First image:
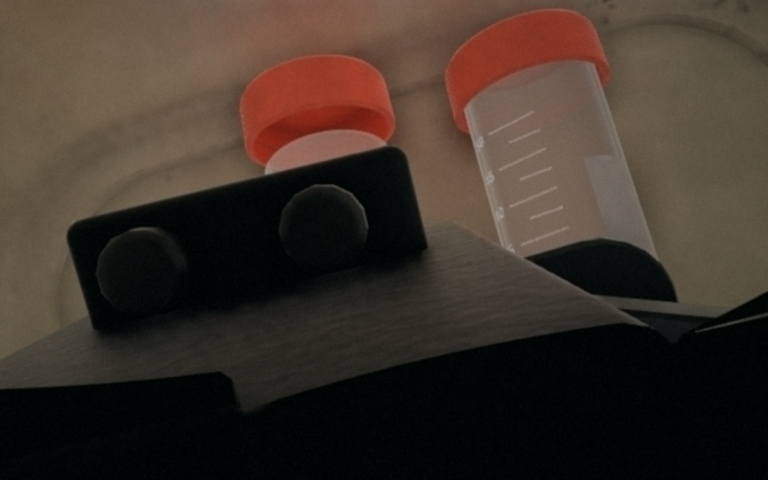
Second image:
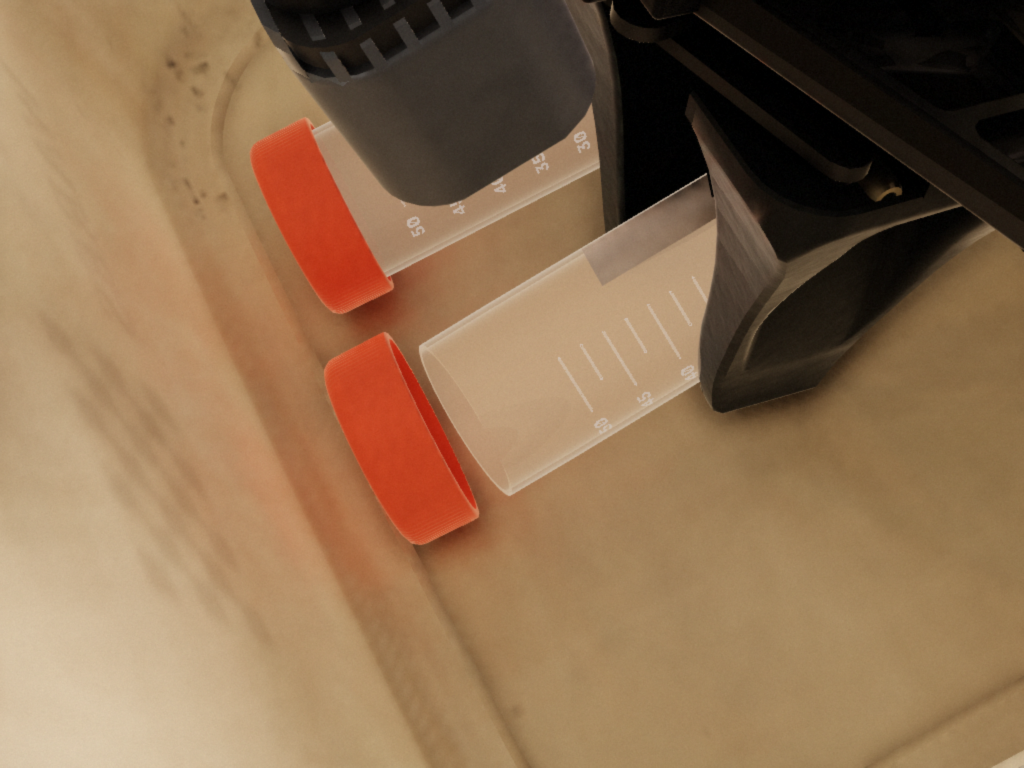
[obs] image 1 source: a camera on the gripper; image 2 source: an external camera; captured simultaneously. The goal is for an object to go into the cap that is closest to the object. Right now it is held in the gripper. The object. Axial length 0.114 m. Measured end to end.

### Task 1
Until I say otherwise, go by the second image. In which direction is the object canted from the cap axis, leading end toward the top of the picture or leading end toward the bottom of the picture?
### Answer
Down

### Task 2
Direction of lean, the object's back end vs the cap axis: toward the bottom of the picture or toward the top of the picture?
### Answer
Up

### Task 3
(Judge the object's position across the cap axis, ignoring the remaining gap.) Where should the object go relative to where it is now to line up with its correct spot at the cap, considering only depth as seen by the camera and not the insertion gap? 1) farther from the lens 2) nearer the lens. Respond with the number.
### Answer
2

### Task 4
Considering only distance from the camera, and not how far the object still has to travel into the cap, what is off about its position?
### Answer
It is too far from the camera

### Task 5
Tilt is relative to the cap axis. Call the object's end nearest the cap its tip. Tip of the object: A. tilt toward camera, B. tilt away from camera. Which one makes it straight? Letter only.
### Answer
A

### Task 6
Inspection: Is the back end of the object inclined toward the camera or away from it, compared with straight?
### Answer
The back end is inclined 6° toward the camera.

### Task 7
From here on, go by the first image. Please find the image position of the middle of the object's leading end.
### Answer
(328, 166)

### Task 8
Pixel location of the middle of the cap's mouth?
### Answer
(322, 140)

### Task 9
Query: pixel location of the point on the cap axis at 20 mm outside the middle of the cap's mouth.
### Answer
(338, 220)

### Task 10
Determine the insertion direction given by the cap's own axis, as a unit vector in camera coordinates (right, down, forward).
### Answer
[-0.21, -0.94, 0.27]

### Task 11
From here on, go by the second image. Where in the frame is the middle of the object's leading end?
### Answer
(466, 419)

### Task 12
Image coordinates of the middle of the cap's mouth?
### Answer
(433, 423)

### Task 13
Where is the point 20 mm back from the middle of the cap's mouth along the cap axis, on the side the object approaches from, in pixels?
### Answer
(539, 369)

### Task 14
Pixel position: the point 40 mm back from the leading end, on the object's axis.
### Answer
(669, 297)

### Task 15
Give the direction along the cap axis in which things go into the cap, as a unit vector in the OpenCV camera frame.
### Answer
[-0.89, 0.45, 0.01]

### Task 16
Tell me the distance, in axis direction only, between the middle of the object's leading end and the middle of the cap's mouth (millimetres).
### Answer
5 mm

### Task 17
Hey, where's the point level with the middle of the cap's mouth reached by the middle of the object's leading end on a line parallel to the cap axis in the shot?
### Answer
(439, 433)

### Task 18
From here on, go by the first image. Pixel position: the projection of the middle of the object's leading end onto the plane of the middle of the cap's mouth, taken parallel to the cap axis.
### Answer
(325, 147)
